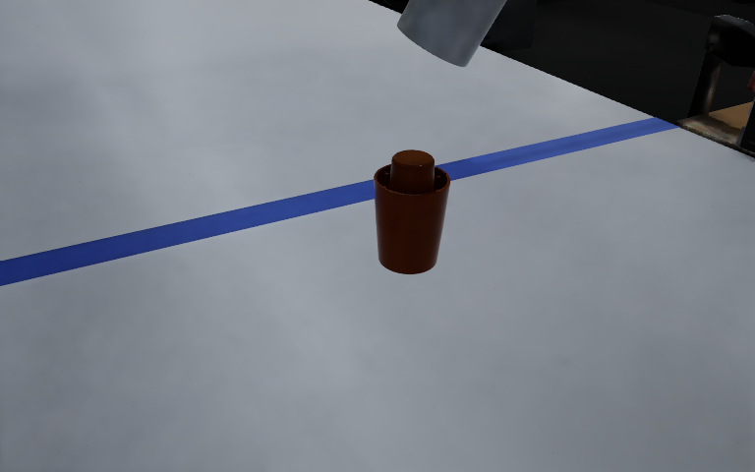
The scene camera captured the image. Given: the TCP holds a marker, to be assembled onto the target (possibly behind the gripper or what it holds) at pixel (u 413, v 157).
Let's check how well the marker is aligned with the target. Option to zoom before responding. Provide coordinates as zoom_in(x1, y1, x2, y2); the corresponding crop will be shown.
zoom_in(290, 0, 540, 250)
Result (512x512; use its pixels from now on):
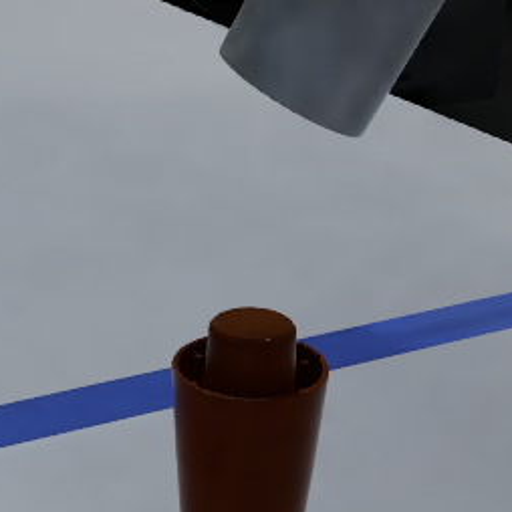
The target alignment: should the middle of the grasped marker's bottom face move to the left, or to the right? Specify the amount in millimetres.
left, 2.6 mm
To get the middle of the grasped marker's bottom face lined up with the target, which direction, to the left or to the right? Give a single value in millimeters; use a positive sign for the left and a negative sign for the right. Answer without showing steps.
+2.6
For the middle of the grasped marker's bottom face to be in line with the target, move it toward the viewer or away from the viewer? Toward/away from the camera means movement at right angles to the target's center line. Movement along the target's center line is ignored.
toward
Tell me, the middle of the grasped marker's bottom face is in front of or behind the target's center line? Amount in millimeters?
behind, 2.3 mm
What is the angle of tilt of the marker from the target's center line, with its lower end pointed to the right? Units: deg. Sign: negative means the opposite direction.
-27.0
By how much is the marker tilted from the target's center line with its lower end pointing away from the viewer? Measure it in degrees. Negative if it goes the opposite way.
-3.6
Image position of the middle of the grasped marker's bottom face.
(290, 93)
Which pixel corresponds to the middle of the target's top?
(252, 322)
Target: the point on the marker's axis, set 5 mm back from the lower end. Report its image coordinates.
(314, 50)
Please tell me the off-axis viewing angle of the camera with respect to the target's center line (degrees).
66.0°
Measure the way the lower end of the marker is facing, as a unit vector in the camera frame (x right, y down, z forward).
[-0.48, 0.77, 0.43]
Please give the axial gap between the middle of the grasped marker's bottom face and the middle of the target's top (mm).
25.2 mm
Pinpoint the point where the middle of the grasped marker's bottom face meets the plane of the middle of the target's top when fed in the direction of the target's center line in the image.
(276, 315)
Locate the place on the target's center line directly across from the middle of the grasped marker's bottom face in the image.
(264, 98)
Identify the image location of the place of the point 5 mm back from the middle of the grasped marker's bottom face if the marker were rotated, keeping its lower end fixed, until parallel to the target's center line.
(293, 45)
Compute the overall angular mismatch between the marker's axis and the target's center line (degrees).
27.2°
